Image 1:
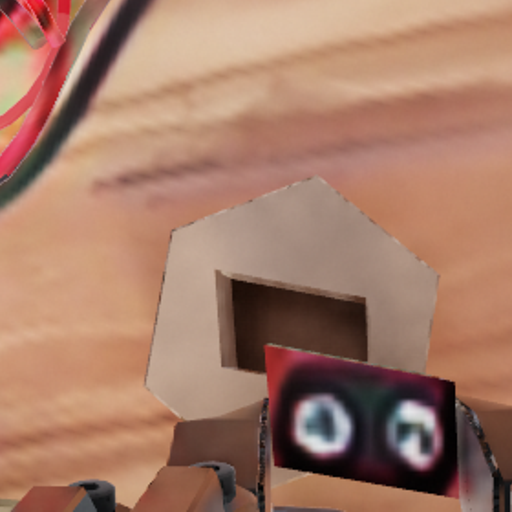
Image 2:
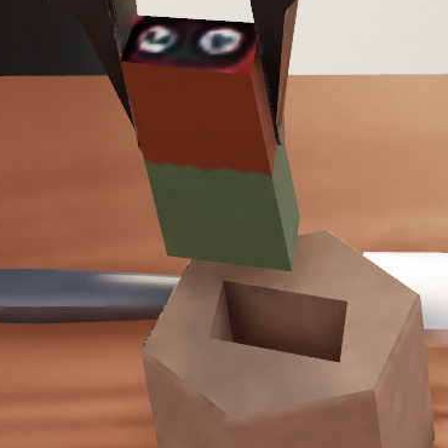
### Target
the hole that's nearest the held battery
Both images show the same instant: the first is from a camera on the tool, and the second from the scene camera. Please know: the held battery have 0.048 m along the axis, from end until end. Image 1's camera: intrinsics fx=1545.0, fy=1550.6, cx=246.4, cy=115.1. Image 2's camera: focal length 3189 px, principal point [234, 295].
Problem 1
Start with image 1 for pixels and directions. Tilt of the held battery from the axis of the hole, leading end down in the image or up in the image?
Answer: up
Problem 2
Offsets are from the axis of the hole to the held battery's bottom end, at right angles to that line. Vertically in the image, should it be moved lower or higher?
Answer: Higher
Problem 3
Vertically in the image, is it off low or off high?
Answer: Low
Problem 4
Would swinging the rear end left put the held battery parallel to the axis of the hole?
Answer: yes
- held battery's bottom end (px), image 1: [348, 406]
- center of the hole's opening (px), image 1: [291, 330]
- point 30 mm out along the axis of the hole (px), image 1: [278, 325]
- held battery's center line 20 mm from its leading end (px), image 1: [353, 412]
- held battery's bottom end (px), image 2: [235, 237]
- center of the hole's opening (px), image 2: [280, 320]
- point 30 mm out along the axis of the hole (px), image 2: [264, 204]
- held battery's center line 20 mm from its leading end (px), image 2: [218, 158]
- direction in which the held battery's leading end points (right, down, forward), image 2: [0.17, 0.75, 0.64]
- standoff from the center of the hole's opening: 9.8 mm
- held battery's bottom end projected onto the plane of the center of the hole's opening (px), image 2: [241, 274]
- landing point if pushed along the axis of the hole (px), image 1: [350, 404]
